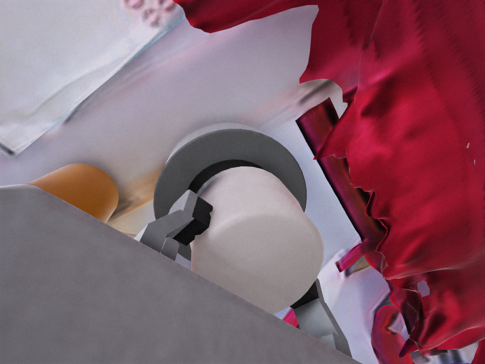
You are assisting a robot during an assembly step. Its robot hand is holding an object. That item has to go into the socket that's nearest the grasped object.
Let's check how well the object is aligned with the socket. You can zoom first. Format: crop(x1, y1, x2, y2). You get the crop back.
crop(80, 80, 290, 290)
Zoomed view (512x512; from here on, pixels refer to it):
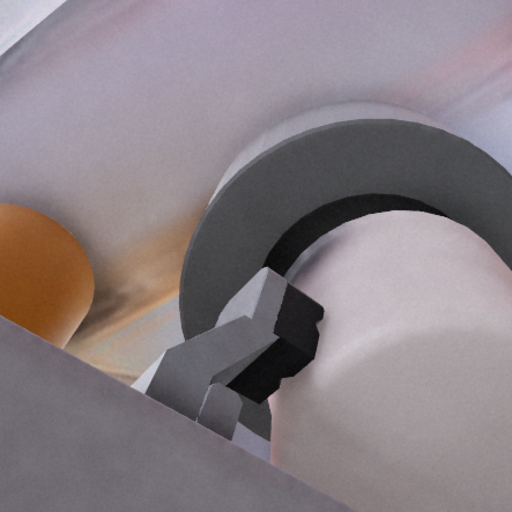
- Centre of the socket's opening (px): [374, 308]
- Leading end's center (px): [396, 330]
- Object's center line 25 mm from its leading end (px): [413, 380]
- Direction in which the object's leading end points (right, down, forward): [-0.17, -0.37, 0.91]
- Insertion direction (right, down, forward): [-0.15, -0.34, 0.93]
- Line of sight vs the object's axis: 31 degrees
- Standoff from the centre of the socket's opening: 19 mm
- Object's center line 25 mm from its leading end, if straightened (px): [411, 377]
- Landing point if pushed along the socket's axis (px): [387, 301]
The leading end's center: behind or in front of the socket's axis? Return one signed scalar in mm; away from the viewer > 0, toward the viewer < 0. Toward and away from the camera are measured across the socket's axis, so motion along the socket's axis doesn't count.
-1
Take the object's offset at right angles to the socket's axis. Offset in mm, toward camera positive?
1 mm
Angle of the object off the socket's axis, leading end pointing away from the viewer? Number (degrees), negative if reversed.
-2
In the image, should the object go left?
Yes
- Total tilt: 2 degrees
